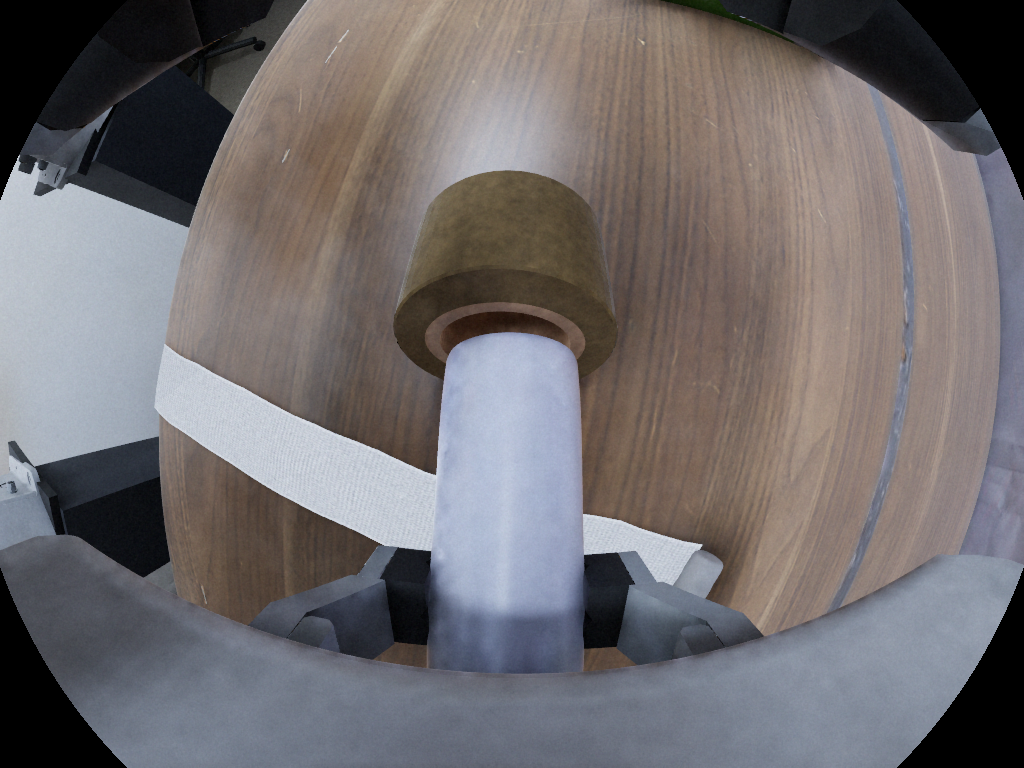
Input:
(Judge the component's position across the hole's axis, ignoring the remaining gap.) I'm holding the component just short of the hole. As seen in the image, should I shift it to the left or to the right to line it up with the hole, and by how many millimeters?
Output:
To the left, 2.2 mm
